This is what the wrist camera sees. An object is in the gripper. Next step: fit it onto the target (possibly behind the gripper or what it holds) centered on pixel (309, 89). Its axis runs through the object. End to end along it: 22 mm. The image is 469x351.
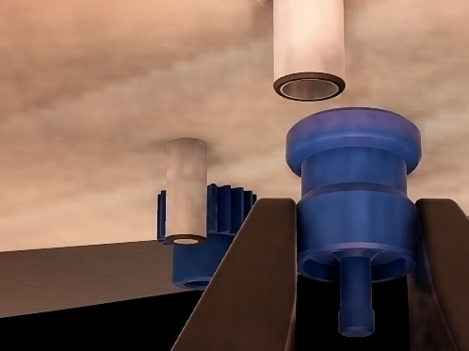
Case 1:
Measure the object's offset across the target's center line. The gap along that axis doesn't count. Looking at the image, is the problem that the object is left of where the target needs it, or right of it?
It's right of it.
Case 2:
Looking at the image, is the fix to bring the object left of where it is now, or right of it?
The fix is to bring it left.
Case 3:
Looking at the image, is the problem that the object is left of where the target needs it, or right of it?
It's right of it.
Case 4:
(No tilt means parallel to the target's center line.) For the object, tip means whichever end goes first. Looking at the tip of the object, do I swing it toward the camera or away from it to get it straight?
Toward
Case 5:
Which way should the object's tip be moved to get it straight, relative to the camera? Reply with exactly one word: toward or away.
toward
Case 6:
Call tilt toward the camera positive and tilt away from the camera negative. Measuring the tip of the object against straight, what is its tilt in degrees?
-6°
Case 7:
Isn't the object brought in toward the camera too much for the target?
Yes
